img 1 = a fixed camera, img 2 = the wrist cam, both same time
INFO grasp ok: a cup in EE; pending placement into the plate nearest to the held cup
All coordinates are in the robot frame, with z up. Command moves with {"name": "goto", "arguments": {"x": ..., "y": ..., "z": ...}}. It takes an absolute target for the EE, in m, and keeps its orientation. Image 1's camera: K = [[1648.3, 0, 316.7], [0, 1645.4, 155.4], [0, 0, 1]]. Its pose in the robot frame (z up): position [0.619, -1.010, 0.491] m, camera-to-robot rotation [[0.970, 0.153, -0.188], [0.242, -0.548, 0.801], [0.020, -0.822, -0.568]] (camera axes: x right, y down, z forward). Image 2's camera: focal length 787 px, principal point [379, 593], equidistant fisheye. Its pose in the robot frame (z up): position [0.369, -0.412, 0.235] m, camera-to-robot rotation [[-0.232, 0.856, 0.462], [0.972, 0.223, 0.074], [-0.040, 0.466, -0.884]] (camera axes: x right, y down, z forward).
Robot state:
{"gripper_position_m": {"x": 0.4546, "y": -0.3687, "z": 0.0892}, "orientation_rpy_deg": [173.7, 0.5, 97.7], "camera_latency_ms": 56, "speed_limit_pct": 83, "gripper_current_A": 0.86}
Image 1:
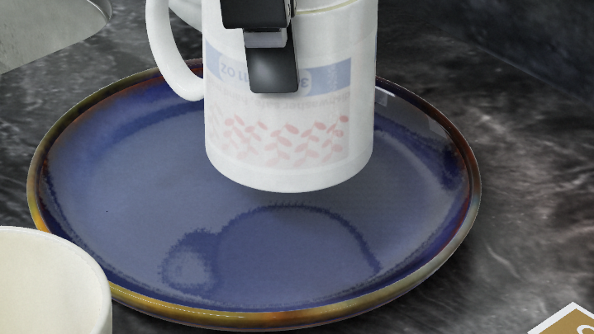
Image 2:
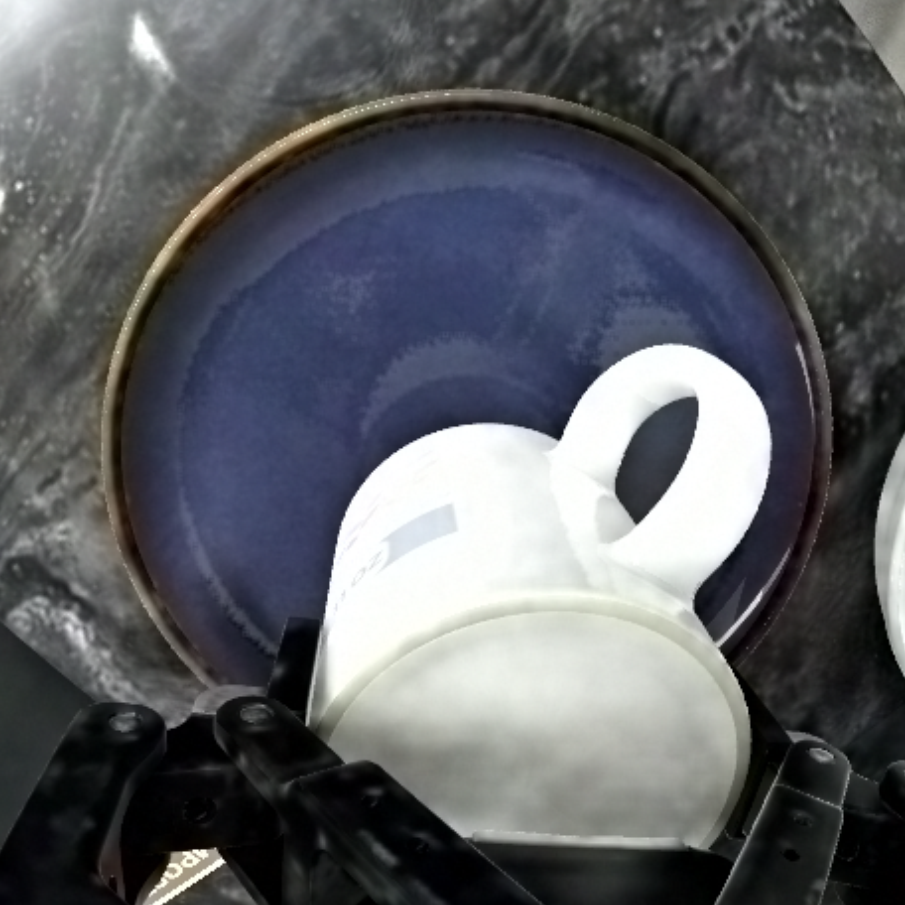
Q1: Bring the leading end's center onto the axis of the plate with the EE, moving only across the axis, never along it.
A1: {"name": "goto", "arguments": {"x": 0.4390, "y": -0.3737, "z": 0.0892}}

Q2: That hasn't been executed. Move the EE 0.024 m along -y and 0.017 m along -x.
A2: {"name": "goto", "arguments": {"x": 0.4376, "y": -0.3927, "z": 0.0892}}
